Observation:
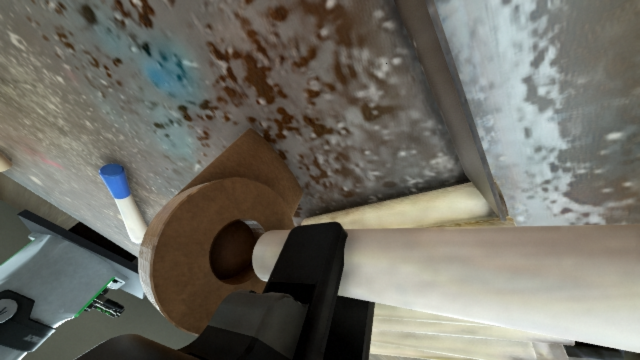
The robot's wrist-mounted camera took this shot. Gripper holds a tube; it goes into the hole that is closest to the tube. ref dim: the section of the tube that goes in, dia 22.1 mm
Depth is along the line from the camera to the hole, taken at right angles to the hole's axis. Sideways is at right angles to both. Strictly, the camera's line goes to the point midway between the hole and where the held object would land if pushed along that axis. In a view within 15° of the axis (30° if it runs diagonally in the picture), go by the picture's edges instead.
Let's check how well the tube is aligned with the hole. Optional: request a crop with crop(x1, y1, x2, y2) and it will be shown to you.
crop(160, 0, 520, 360)
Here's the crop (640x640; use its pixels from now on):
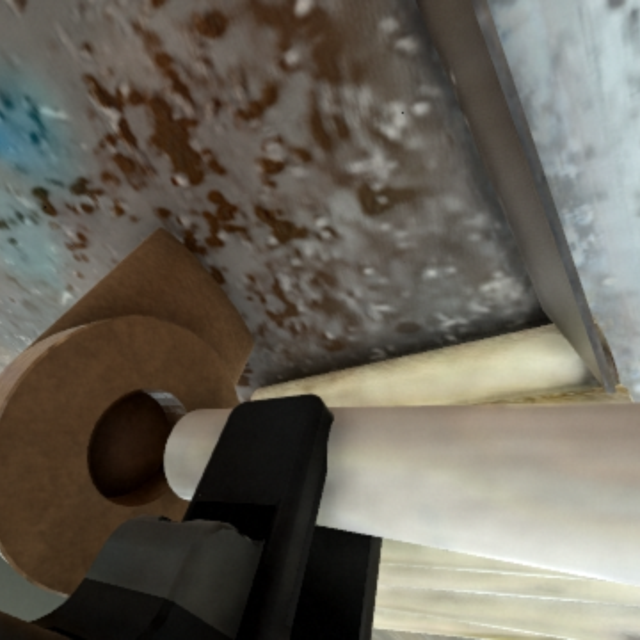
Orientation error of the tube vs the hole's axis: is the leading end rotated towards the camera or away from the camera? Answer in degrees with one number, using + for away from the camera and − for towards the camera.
-4
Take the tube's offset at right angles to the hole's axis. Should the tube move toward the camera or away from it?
toward
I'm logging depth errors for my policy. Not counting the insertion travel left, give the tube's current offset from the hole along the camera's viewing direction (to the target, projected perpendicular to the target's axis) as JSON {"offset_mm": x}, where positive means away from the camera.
{"offset_mm": 13.0}
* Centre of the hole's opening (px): [145, 445]
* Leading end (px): [199, 453]
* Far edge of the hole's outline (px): [191, 453]
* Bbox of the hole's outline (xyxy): [87, 388, 192, 506]
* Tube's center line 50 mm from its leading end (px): [383, 468]
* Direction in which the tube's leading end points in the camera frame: [-0.80, 0.14, 0.58]
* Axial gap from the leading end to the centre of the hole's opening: 4.1 mm
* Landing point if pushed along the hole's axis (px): [189, 451]
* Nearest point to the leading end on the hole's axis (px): [154, 446]
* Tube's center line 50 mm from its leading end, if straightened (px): [373, 483]
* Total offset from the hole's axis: 13.0 mm
